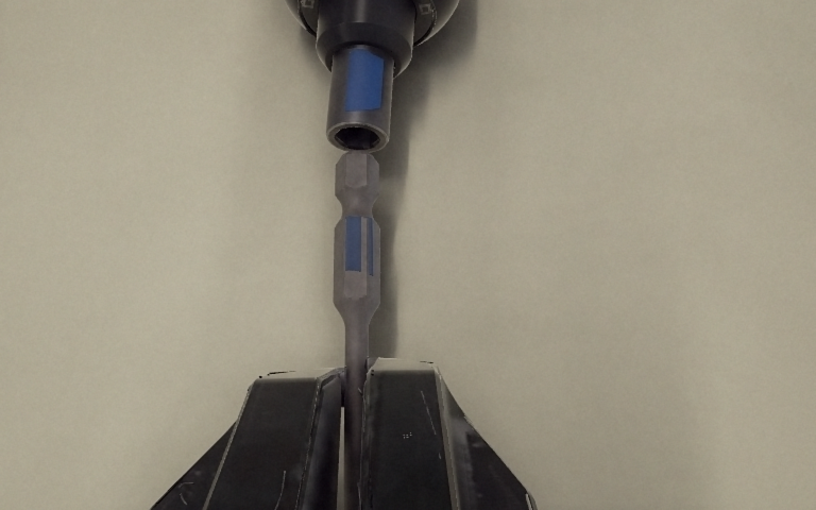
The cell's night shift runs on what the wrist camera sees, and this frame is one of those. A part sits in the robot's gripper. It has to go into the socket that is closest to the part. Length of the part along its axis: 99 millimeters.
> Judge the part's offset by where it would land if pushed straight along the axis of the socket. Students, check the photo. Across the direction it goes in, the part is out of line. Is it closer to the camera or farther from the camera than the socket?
Farther
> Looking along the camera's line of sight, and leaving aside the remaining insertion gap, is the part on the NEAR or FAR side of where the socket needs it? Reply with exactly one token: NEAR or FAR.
FAR
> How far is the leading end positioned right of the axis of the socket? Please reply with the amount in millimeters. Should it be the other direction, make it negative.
0.2
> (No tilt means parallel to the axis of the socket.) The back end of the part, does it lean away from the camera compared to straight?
No
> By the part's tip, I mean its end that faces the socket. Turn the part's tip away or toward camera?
toward
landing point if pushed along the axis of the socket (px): (358, 144)
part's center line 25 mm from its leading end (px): (356, 301)
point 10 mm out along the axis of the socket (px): (353, 194)
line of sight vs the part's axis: 58 degrees
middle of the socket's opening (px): (357, 138)
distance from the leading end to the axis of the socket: 1.8 mm
